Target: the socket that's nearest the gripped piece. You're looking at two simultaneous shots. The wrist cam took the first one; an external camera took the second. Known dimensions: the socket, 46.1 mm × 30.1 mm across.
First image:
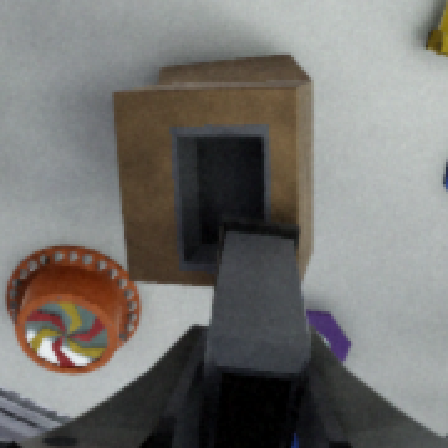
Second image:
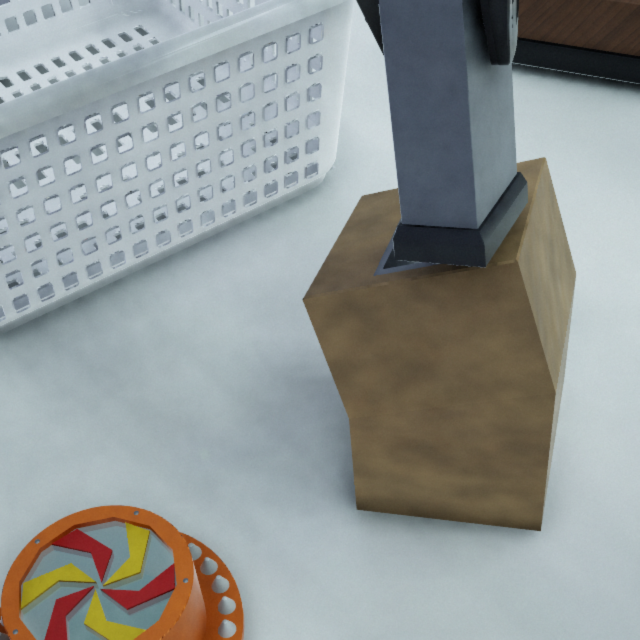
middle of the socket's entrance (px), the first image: (221,202)
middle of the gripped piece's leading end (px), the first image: (253,278)
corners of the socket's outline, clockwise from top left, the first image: (176,135), (263,135), (265,267), (184,262)
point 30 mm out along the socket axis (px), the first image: (194,227)
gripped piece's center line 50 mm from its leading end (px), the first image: (250,348)
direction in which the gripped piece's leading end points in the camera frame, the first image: [0.02, -0.32, 0.95]
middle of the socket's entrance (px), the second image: (445,224)
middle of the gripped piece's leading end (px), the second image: (463,230)
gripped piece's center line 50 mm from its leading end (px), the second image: (450,53)
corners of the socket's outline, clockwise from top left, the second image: (414,201), (504,183), (481,251), (382,269)
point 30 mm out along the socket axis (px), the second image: (417,134)
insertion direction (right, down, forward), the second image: [0.33, 0.84, 0.43]
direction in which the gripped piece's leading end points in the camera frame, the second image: [0.13, 0.86, 0.49]
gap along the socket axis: 7.9 mm
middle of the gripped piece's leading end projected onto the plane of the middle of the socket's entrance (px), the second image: (471,255)
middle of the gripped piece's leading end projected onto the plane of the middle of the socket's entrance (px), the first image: (257,269)
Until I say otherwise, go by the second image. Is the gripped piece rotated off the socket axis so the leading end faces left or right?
left
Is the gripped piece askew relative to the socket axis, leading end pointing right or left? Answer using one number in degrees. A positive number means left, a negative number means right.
11.4
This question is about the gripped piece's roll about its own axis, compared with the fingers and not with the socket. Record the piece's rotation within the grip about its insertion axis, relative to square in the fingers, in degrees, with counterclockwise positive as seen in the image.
-6.8°
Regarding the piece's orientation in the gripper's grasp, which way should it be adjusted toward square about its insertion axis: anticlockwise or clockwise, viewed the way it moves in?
Anticlockwise
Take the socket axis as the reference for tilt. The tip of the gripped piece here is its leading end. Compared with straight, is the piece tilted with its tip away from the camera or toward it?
It's tilted with its tip away from the camera.
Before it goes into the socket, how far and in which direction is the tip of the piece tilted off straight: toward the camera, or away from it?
2.7° away from the camera
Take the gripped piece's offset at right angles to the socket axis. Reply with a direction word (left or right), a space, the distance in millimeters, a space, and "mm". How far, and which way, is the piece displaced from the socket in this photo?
right 4.5 mm
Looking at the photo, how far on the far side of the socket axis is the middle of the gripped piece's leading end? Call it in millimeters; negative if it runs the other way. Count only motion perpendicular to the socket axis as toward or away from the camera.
-26.7
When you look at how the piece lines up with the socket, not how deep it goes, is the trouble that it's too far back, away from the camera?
No
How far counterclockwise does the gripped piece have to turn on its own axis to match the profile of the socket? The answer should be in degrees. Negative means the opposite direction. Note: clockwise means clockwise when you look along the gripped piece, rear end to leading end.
8.5
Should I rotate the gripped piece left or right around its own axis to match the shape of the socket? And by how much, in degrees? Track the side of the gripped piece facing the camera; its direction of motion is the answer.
right, 8.5 degrees
